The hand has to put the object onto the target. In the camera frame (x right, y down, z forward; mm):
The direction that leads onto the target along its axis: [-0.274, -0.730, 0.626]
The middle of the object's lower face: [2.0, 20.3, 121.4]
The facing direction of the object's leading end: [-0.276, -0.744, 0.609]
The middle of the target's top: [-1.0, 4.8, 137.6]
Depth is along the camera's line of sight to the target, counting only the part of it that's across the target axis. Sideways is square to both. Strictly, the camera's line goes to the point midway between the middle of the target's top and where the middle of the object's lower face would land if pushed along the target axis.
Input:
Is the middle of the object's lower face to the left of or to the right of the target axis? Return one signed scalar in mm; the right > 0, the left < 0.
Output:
-3

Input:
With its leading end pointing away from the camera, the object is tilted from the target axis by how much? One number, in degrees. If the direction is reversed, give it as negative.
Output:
-1

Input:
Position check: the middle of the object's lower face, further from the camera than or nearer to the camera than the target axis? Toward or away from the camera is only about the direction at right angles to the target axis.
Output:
Nearer
